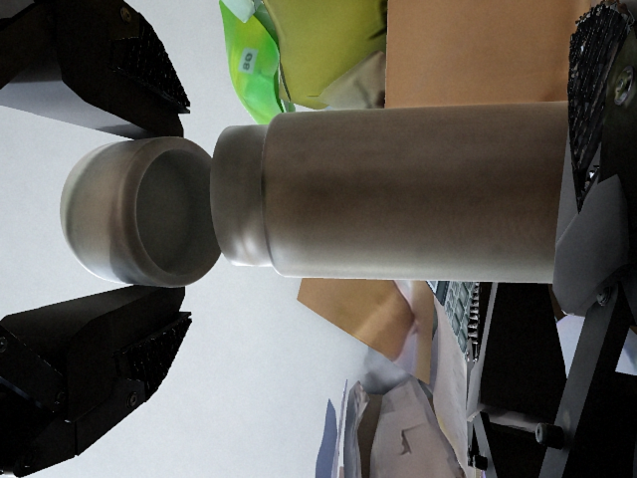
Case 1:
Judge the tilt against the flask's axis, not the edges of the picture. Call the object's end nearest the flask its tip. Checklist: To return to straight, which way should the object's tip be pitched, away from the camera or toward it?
The tip should be pitched 14° away from the camera.
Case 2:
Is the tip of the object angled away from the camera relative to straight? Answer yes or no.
no
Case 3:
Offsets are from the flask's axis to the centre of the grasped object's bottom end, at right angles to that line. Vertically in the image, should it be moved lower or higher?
Higher
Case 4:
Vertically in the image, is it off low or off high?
Low
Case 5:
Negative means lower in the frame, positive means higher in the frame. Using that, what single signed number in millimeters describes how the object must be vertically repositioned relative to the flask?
+6.1 mm
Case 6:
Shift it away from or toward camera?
Toward
